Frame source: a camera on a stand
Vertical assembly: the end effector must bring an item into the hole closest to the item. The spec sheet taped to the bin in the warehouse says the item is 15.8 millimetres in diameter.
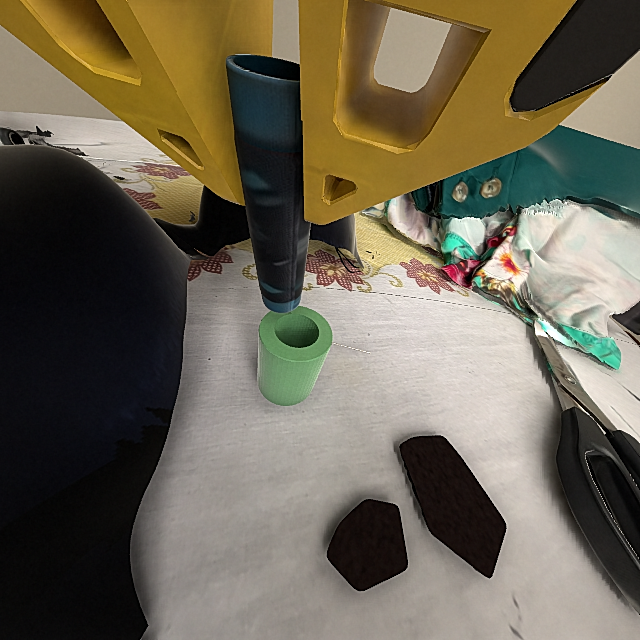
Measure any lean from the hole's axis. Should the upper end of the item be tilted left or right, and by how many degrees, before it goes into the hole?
Right, 4.1 degrees
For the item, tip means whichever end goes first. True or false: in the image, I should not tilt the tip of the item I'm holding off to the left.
False
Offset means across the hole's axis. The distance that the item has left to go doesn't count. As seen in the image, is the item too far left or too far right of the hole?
Too far left
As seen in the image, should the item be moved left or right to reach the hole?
Right
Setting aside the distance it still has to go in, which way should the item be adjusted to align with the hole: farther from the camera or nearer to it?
Nearer
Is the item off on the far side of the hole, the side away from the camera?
Yes
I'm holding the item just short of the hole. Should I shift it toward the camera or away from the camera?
I should shift it toward the camera.
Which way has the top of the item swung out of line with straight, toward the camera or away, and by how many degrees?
Toward the camera, 13.6°
